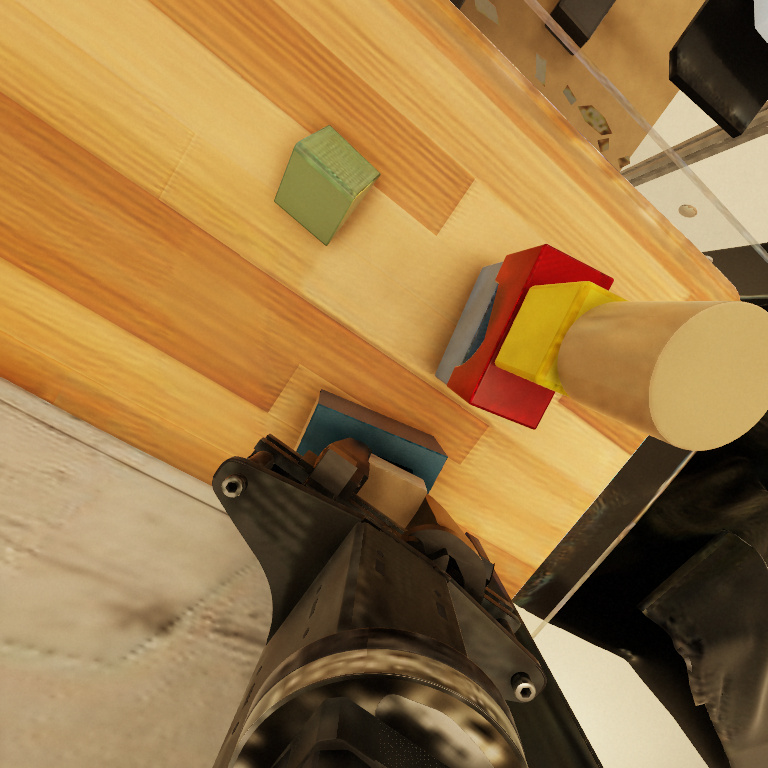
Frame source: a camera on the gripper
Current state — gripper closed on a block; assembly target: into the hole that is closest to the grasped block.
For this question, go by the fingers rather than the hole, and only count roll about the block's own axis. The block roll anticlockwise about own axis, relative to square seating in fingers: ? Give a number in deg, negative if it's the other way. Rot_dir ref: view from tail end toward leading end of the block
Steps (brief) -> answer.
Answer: Across its leading end, its midline runs from [351, 478] to [409, 508]
Square in the fingers, that would run from [354, 474] to [407, 512]
So it's rolled about 8° anticlockwise
Final answer: 8
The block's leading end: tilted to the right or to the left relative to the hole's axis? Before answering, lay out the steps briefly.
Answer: Leading end at [380, 493]
10 mm back along its center line: [380, 502]
If it were straight, that would be at [383, 506]
The difference has a component of 2.3 px to the left
At about 2.36 px/mm, that's 2.3 / 2.36 = 1.0 mm
Its tail end leans asin(1.0 / 10) = 6° that way, so its leading end points to the right
Final answer: Right
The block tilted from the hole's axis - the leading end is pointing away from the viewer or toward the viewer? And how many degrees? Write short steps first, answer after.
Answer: Leading end at [380, 493]
10 mm back along its center line: [380, 502]
If it were straight, that would be at [383, 506]
The difference has a component of 3.7 px toward the viewer
At about 2.09 px/mm, that's 3.7 / 2.09 = 1.8 mm
Its tail end leans asin(1.8 / 10) = 10° that way, so its leading end points away from the viewer
Final answer: Away, 10°
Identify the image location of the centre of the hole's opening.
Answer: [369, 487]
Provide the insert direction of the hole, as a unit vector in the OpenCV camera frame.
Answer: [-0.12, -0.22, 0.97]
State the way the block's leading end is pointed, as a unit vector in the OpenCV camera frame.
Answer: [0.01, -0.07, 1.00]
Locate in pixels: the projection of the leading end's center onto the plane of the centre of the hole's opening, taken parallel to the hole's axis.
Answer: [379, 487]
